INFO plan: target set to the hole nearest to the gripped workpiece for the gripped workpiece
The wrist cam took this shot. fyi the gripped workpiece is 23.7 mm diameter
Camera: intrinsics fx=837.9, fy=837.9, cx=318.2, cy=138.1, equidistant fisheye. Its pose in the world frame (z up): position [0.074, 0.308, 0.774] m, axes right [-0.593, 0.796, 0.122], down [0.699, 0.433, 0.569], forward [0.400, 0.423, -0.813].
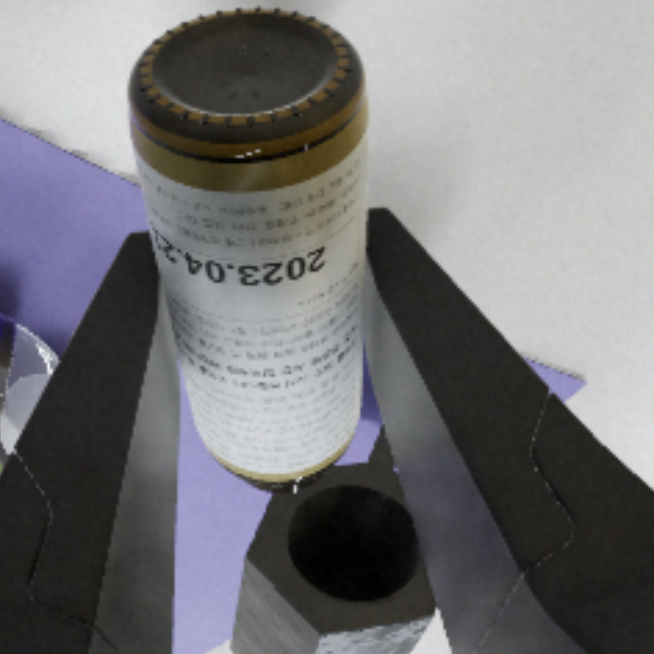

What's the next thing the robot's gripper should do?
Swing the gripped workpiece's rear end 8° right and 7° to the far side, pivoting on its leading end. Move the gripped workpiece 16 mm right and 6 mm to the far side. Then slide it straight in.
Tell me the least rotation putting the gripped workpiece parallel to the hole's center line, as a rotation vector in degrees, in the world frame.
[2, -3, -10]
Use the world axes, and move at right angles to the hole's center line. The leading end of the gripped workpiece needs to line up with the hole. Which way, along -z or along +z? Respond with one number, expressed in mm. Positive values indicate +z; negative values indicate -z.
0
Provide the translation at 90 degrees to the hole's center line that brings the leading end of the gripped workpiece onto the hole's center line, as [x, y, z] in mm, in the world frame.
[-8.3, 15.2, 0.0]
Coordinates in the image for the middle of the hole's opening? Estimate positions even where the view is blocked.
(355, 541)
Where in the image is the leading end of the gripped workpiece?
(281, 447)
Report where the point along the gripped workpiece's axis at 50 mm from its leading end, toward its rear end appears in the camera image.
(257, 212)
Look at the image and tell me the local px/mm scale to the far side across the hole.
4.5
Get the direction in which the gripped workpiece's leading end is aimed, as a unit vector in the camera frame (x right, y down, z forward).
[0.02, 0.78, 0.62]
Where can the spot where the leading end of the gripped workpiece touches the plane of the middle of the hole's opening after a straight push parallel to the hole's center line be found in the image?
(262, 545)
